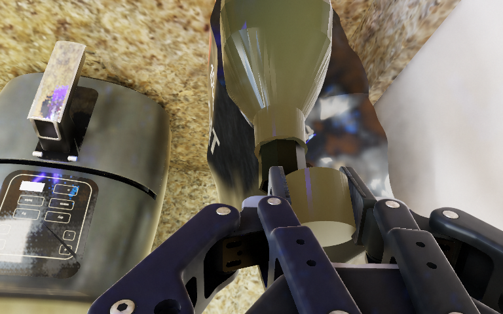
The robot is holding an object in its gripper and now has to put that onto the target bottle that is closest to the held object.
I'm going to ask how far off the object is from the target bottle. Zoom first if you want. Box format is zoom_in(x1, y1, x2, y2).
zoom_in(210, 40, 430, 260)
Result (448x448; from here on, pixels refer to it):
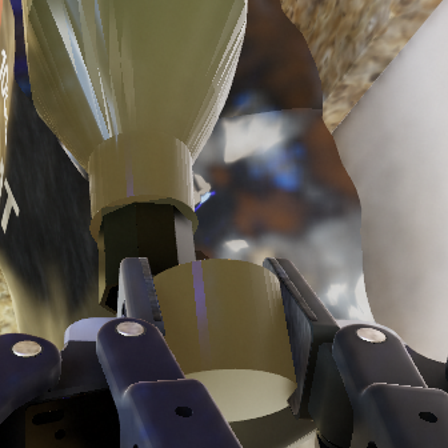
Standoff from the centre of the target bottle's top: 8.5 mm
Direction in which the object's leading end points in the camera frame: [0.01, -0.83, 0.55]
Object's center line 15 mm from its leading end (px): (216, 352)
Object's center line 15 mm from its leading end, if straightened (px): (216, 352)
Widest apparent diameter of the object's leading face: 139 px
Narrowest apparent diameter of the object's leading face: 66 px
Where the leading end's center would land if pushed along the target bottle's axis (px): (205, 262)
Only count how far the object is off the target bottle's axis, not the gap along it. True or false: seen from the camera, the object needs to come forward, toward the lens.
False
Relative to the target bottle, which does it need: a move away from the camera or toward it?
away
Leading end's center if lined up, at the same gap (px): (150, 328)
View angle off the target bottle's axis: 62°
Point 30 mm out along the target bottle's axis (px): (156, 410)
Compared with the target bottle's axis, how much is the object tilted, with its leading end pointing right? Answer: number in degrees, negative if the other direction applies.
1
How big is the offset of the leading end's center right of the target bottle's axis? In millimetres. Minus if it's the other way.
15.0
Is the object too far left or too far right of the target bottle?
right
